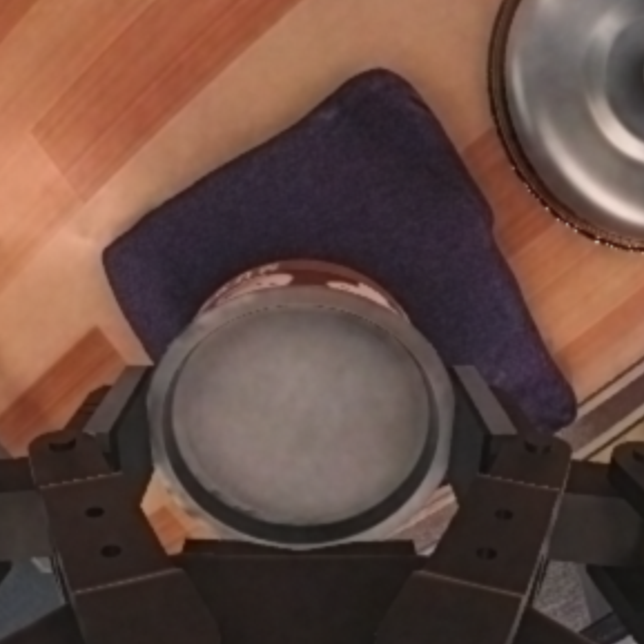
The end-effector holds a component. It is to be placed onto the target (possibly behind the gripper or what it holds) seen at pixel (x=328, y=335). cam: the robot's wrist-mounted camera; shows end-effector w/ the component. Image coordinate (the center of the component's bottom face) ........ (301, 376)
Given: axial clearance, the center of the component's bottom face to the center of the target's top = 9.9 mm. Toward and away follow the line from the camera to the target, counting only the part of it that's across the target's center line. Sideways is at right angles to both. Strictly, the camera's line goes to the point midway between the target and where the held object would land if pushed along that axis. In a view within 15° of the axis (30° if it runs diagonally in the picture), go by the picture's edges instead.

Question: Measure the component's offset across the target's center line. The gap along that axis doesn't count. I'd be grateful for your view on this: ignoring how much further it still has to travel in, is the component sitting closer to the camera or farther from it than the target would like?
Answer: farther
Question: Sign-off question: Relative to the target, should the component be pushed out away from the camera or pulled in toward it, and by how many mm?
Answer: In toward the camera, 9.7 mm
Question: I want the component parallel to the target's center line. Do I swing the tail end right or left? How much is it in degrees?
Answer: 12° left
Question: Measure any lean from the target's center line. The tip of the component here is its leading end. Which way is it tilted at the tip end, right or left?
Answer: left
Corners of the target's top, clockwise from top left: (82, 238), (404, 52), (585, 431), (264, 555)
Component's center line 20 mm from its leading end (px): (300, 413)
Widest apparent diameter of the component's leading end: 240 px
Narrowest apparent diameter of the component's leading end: 216 px
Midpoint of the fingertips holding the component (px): (300, 407)
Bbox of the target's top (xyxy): [82, 52, 585, 555]
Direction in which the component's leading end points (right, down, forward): [0.03, -0.27, 0.96]
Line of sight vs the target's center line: 19°
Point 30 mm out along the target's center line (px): (307, 374)
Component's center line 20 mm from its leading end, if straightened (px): (283, 406)
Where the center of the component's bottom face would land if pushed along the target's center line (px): (308, 363)
